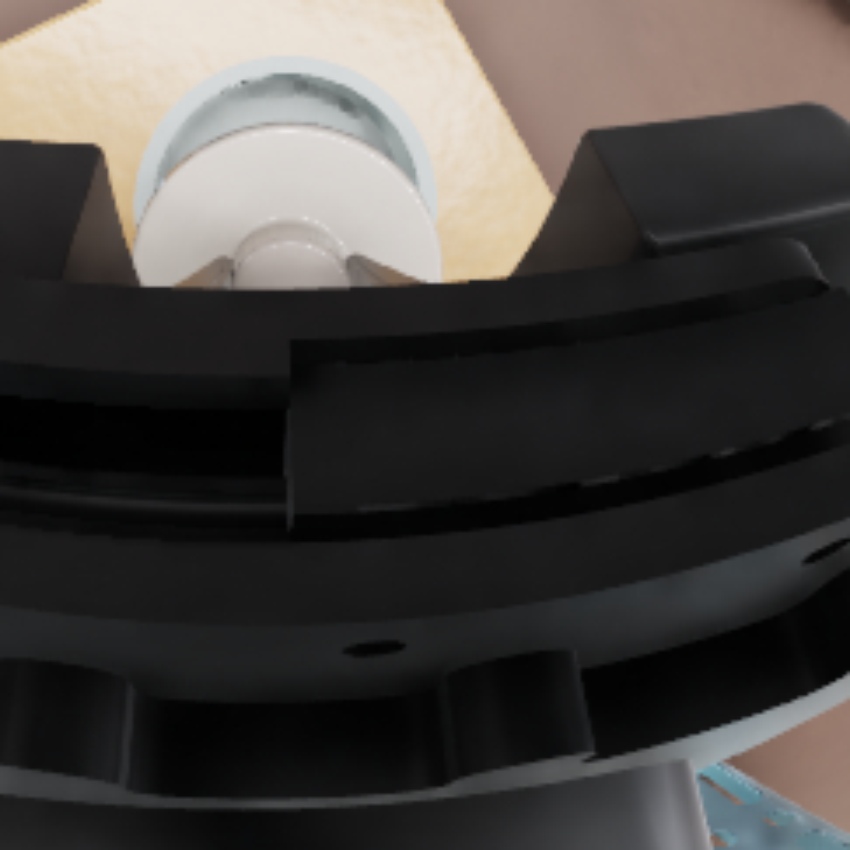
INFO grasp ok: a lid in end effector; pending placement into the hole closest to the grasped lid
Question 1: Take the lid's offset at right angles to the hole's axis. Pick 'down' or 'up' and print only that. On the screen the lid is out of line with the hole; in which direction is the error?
down
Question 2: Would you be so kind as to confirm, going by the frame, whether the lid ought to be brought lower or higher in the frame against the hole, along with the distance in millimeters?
Higher, 12 mm
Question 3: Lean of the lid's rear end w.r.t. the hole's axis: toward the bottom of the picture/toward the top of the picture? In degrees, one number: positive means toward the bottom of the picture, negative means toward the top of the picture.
+2
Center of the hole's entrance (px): (289, 205)
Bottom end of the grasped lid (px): (286, 271)
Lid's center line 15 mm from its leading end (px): (289, 284)
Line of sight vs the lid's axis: 9 deg
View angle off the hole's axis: 9 deg
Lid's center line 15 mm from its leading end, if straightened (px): (299, 282)
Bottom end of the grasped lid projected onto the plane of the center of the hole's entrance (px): (265, 252)
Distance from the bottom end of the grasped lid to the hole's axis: 0.013 m
